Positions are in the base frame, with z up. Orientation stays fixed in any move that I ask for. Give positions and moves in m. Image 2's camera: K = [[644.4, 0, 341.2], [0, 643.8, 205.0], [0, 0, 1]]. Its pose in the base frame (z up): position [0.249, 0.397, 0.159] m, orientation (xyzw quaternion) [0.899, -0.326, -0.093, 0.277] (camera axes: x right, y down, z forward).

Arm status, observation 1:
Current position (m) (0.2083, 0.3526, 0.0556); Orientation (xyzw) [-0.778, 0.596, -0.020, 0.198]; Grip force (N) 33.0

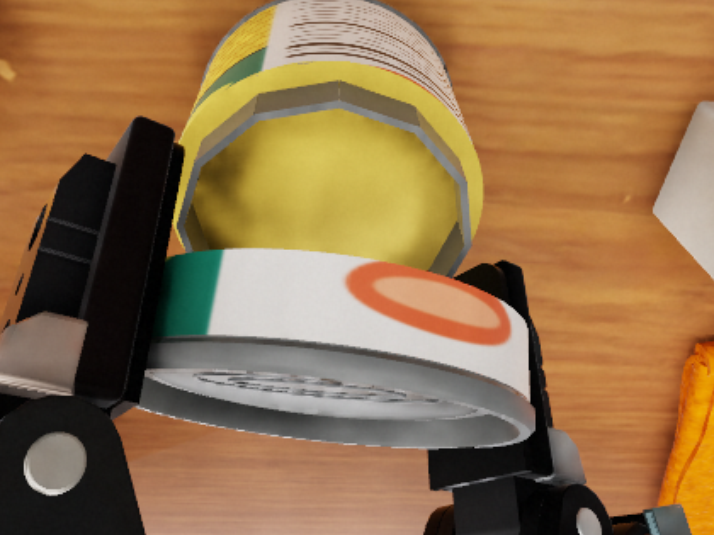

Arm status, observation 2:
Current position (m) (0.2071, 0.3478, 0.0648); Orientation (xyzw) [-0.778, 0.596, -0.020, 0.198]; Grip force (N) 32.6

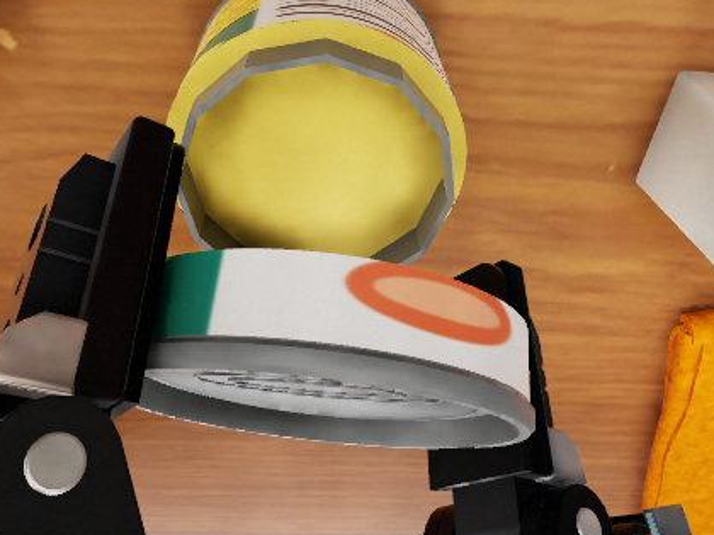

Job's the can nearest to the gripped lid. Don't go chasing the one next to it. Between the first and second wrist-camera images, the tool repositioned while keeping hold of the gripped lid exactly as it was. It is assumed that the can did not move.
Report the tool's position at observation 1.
(0.2083, 0.3526, 0.0556)
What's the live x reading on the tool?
0.2071 m
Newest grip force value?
32.6 N
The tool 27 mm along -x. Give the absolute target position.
(0.1801, 0.3478, 0.0648)
